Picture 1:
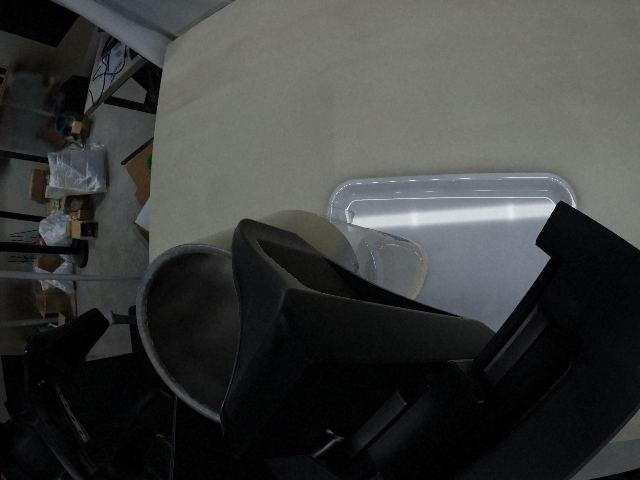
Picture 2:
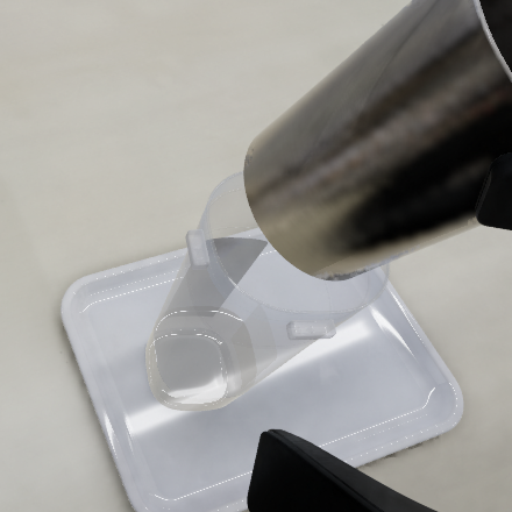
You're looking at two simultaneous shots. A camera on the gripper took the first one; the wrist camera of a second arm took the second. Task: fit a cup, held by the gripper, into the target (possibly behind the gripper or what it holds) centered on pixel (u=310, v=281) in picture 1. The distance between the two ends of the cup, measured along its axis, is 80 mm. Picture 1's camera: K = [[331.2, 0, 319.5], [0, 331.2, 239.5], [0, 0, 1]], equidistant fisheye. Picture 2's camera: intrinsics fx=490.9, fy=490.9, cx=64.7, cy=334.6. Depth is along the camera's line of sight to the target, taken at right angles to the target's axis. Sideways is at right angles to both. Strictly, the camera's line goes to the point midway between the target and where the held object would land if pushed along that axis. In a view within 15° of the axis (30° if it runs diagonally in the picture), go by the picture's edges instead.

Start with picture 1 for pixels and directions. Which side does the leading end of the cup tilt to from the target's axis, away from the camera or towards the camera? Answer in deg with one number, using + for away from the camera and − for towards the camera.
11.8
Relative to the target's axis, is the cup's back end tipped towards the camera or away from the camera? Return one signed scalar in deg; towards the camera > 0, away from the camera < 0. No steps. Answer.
11.8
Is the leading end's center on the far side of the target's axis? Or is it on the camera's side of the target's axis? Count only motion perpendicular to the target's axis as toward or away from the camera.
Camera's side
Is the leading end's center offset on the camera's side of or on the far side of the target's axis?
Camera's side
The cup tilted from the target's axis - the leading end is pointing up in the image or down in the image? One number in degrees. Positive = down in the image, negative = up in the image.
-15.8
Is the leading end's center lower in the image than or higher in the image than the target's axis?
Higher
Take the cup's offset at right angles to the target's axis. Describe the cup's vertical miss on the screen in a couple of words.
Too far up
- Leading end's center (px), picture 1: x=294, y=275
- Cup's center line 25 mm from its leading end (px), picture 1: x=276, y=291
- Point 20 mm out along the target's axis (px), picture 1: x=291, y=284
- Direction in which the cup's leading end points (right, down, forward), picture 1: [0.27, -0.21, 0.94]
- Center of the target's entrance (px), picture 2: x=295, y=236
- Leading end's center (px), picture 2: x=314, y=199
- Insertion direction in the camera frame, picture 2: [-0.05, 0.40, 0.91]
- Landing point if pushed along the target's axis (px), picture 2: x=292, y=227
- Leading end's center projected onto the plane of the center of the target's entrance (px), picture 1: x=313, y=273
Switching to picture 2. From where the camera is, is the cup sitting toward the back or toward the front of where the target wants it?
back
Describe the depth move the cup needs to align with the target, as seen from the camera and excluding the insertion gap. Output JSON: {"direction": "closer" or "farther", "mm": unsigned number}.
{"direction": "closer", "mm": 3.5}
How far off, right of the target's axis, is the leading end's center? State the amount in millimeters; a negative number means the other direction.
-3.5
